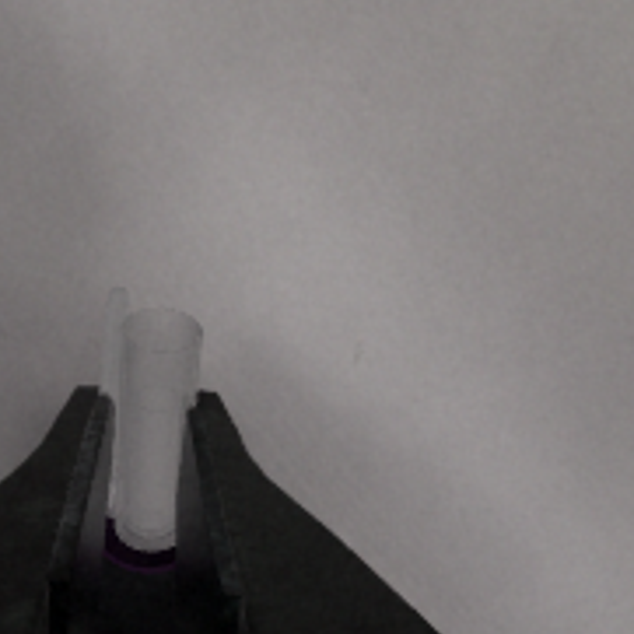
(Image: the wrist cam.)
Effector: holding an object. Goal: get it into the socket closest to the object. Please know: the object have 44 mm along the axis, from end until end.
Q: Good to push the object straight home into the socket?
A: No. Swing the object's tail end 4° away from the camera, pivoting on its leading end. Then guide it straight in.
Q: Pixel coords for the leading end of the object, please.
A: (139,523)
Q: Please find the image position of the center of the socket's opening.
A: (136,534)
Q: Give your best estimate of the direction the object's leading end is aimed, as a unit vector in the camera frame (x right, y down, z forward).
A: [-0.11, 0.82, 0.55]
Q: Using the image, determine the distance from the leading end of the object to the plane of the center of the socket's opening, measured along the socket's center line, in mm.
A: 2.0 mm
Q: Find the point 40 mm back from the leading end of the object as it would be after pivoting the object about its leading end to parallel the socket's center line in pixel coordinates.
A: (148,312)
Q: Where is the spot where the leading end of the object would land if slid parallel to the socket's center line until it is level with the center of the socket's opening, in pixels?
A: (139,532)
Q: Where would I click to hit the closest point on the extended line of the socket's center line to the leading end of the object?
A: (136,525)
